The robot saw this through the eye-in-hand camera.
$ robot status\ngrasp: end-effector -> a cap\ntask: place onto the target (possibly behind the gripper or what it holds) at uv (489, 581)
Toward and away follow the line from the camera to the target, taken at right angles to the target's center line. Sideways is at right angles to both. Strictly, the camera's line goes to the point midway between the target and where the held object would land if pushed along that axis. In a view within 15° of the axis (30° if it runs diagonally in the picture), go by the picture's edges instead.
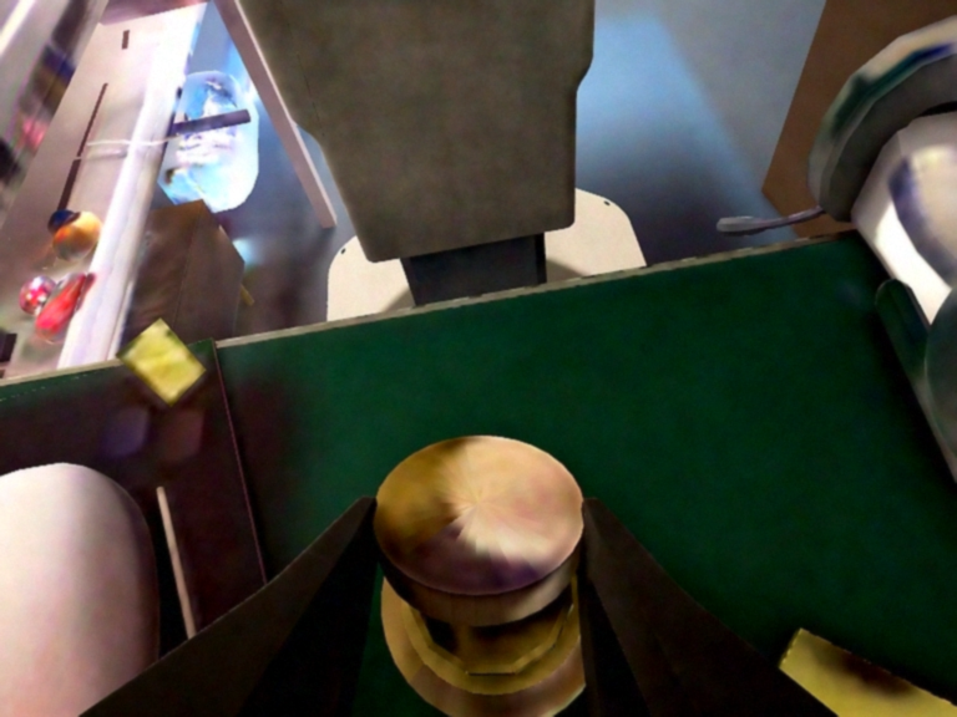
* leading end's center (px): (479, 533)
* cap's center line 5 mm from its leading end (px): (478, 515)
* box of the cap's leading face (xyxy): [378, 464, 581, 626]
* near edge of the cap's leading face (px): (530, 614)
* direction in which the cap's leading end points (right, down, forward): [0.02, 0.85, 0.53]
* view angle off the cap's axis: 41 deg
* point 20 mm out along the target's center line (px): (477, 555)
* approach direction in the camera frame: [0.13, 0.54, 0.83]
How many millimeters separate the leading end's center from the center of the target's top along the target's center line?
Hard to tell when looking along the axis: roughly 6 to 20 mm. A side view would settle it.
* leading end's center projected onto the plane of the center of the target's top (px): (485, 548)
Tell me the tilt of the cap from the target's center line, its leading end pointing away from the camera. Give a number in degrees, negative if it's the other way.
-21
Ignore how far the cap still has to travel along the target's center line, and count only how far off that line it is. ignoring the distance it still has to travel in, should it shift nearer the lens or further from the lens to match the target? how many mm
nearer the lens, 7 mm
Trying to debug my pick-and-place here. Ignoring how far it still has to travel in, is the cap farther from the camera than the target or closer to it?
Farther
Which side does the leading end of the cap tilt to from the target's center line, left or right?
left
